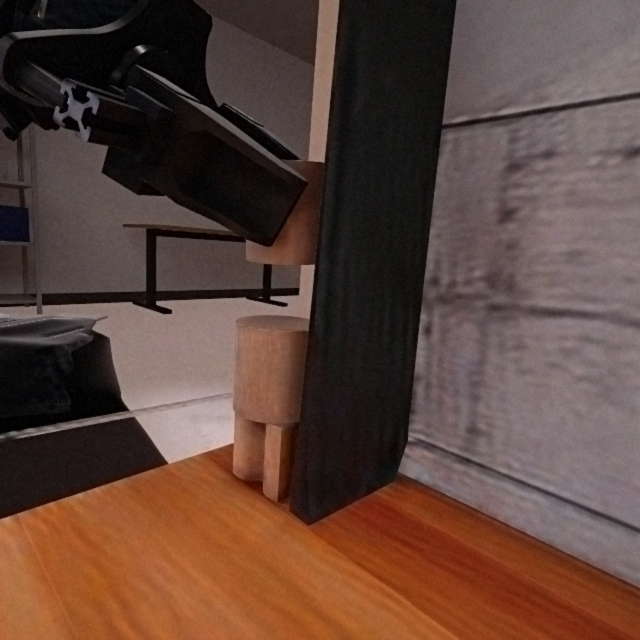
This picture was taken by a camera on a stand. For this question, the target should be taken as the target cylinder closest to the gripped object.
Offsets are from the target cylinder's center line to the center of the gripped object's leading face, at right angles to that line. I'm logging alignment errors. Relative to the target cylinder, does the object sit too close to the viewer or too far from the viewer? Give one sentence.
It sits too far from the viewer.

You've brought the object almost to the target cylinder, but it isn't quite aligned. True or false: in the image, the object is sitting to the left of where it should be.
False

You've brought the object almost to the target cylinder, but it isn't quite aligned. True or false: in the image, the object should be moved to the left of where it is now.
True

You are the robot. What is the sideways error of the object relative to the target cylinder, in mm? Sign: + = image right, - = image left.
+2.1 mm

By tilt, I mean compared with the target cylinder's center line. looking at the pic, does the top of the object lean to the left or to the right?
left

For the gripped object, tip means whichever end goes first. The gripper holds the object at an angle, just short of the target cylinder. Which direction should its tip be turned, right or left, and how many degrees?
Left, 3 degrees

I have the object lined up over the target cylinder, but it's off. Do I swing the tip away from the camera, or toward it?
Toward the camera.
